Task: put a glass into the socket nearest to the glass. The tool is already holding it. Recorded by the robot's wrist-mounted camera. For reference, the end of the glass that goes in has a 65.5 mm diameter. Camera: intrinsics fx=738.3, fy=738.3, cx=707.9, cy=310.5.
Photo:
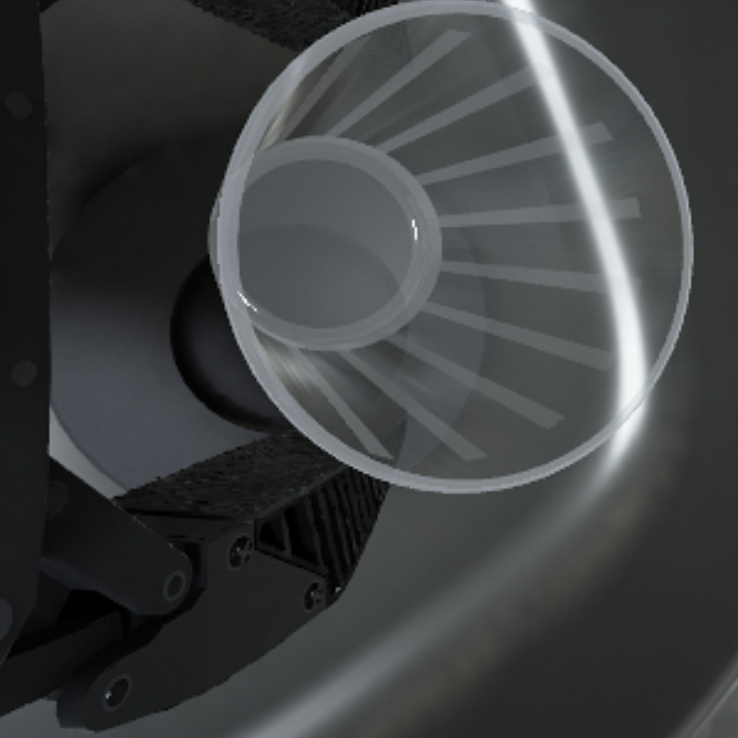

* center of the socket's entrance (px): (300, 329)
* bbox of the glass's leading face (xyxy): [213, 148, 422, 338]
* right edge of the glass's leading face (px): (422, 244)
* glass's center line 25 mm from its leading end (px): (348, 245)
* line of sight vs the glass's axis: 13°
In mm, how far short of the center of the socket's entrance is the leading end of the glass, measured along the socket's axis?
Unclear from nearly end-on: roughly 0 to 17 mm. A side view would settle it.
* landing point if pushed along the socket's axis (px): (325, 244)
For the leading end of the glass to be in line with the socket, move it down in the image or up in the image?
down
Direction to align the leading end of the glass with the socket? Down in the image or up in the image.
down
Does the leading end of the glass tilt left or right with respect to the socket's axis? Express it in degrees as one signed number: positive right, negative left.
0
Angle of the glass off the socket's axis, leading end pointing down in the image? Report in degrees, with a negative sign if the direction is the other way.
-1
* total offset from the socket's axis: 27.9 mm
